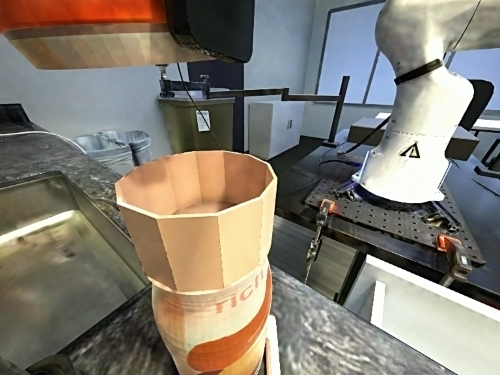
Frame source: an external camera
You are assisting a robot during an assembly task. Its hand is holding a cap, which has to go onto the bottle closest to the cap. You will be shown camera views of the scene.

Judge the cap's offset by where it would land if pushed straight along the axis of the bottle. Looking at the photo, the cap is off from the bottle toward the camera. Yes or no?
No
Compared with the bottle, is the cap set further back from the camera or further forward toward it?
Further back
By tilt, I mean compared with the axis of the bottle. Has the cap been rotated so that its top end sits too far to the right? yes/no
no
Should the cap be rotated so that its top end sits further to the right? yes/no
yes
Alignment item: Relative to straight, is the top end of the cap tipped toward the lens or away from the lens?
The top end is tipped 8° toward the lens.
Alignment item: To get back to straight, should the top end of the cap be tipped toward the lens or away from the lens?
The top end should be tipped 8° away from the lens.
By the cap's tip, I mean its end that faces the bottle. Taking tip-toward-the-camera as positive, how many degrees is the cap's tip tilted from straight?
-8 degrees
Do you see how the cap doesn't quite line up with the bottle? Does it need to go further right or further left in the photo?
It needs to go further right.
